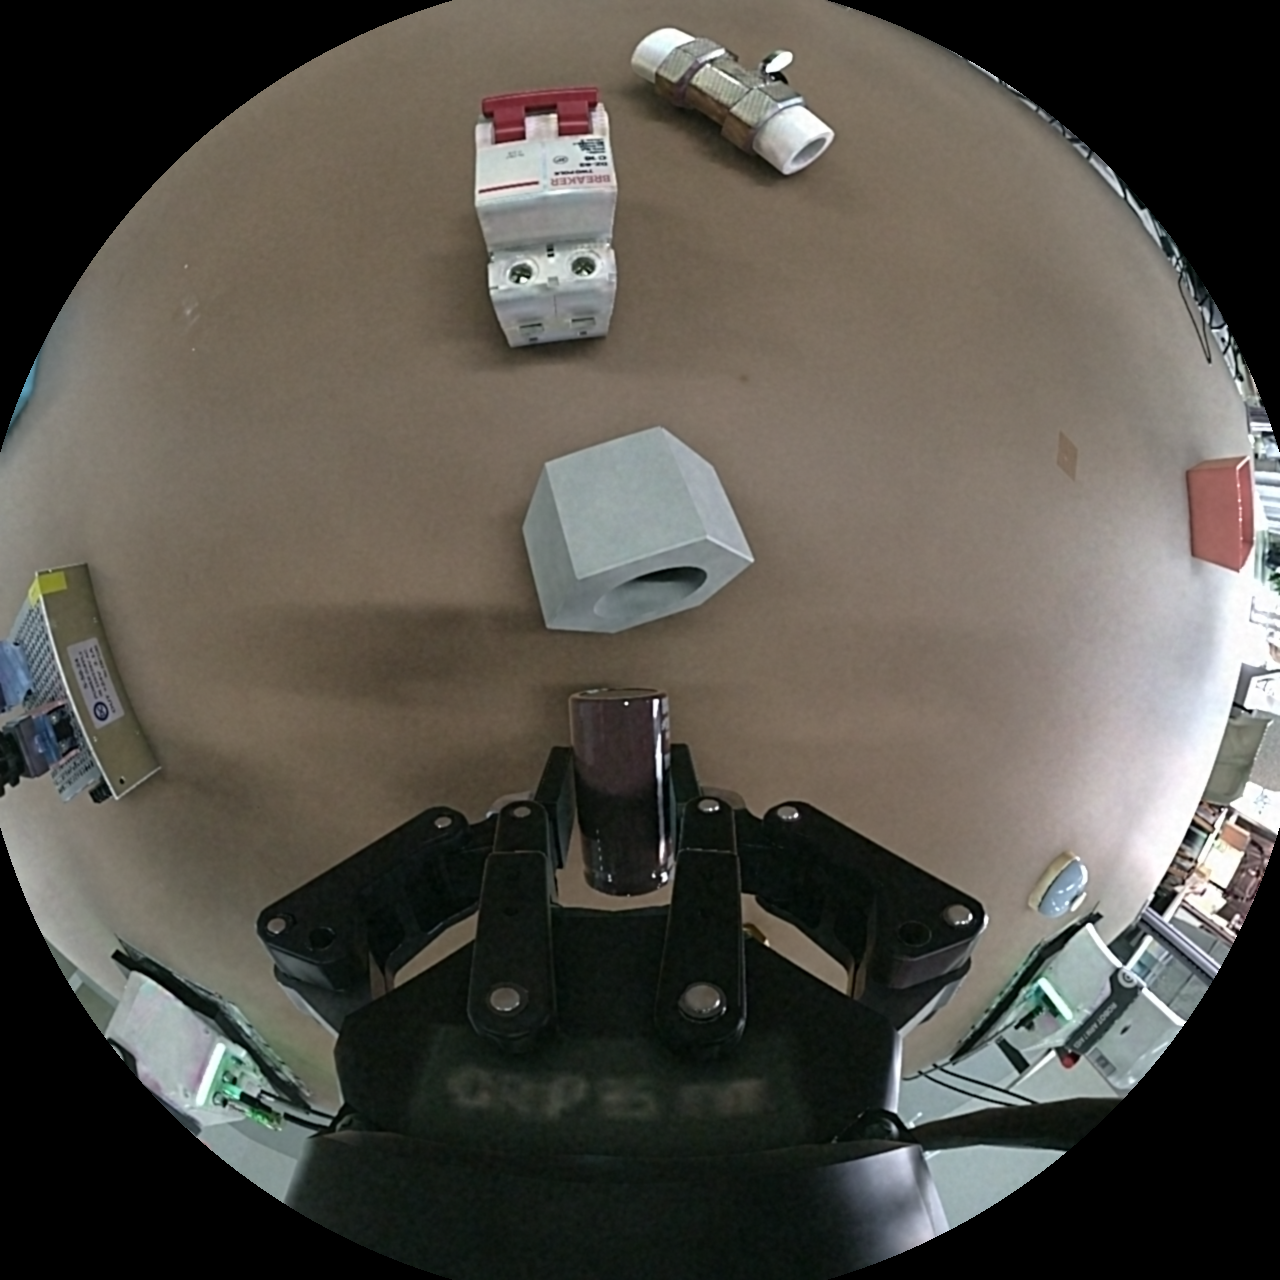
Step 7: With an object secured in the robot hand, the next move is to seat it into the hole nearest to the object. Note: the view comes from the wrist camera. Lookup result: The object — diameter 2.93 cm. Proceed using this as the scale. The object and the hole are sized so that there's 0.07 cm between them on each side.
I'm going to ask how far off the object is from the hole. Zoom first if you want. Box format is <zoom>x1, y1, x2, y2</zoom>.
<zoom>420, 480, 950, 1010</zoom>
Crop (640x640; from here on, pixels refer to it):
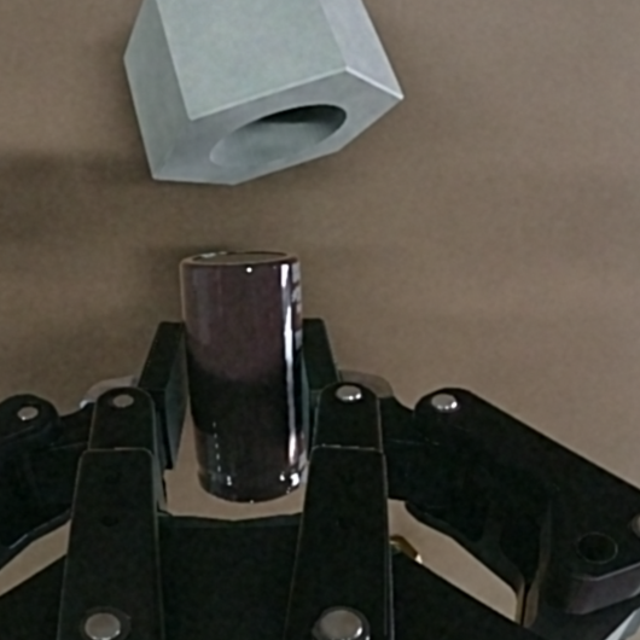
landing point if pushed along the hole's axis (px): [218, 185]
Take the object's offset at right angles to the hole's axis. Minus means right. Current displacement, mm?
17 mm
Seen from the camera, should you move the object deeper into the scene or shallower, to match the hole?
Shallower
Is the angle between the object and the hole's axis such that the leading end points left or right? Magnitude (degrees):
right, 15 degrees
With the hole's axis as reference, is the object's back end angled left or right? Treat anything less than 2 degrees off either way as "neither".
left
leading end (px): [239, 257]
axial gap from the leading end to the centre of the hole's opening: 19 mm
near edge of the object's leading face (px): [233, 264]
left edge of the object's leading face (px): [179, 259]
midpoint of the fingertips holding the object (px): [246, 356]
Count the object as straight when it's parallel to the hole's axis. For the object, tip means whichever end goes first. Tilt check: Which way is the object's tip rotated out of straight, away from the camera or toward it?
The tip is rotated 14° toward the camera.
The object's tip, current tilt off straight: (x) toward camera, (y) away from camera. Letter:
x
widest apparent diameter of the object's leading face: 119 px
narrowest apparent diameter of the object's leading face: 13 px
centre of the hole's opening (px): [279, 138]
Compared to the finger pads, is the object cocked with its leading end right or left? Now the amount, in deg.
left, 2 degrees
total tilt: 20 degrees
